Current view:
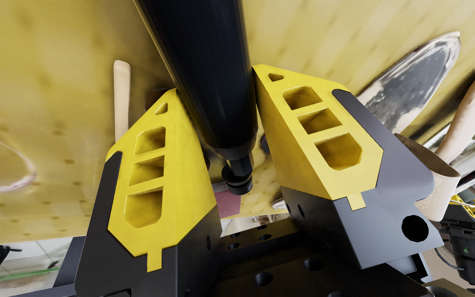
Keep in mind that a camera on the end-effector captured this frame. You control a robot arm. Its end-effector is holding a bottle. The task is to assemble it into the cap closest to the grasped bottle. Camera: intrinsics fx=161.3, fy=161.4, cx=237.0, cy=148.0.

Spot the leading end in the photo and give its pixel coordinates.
[242, 166]

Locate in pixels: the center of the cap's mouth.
[236, 170]

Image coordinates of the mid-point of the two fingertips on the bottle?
[216, 83]

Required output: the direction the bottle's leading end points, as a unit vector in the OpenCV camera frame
[0.20, 0.67, 0.72]

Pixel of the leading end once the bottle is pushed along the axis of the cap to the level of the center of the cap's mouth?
[243, 173]

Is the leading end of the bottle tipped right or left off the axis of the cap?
Right

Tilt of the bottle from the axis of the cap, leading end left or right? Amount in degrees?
Right, 4.1°

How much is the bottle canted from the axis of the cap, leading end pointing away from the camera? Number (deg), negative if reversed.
0.3

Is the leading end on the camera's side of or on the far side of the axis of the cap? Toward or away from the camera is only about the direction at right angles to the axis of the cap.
Camera's side

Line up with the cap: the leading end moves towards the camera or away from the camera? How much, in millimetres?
Away, 4.5 mm

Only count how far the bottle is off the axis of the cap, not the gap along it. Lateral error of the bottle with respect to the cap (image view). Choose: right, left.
Right
